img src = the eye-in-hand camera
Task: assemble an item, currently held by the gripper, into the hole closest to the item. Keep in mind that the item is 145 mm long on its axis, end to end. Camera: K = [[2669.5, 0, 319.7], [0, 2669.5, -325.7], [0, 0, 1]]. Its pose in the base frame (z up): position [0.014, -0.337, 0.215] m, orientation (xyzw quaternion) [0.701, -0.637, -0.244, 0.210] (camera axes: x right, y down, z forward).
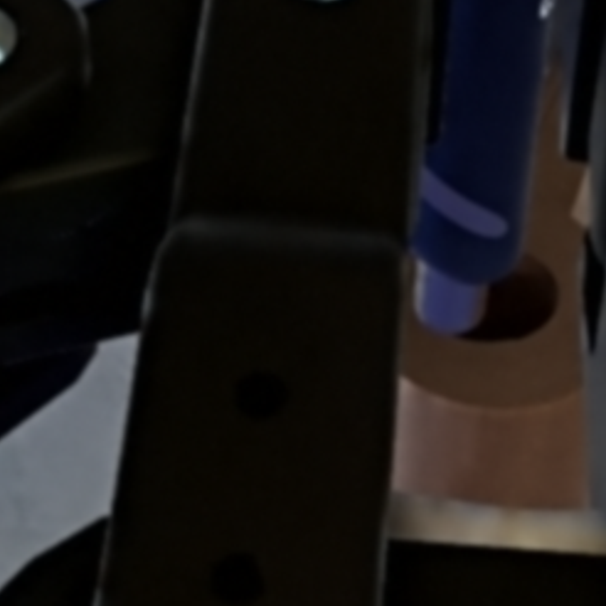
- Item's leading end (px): [448, 312]
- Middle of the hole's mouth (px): [489, 293]
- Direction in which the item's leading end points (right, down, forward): [-0.03, 0.74, 0.67]
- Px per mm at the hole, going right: 10.9
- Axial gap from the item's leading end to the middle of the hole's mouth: 8 mm
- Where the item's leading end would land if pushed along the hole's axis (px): [439, 371]
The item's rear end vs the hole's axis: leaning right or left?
Left
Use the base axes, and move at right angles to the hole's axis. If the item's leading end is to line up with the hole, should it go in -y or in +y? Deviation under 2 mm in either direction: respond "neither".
-y
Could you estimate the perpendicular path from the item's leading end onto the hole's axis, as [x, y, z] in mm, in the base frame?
[0.0, -4.2, -9.4]
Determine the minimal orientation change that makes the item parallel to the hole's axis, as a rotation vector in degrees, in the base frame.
[0, 4, -2]
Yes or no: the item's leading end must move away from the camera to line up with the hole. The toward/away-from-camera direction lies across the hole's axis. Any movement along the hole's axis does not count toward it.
Yes
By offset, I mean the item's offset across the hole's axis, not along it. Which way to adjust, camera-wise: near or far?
Far.
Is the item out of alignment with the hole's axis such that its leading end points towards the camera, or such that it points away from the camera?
Away
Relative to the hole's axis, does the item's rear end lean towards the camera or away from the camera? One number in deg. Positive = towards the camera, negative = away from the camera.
5
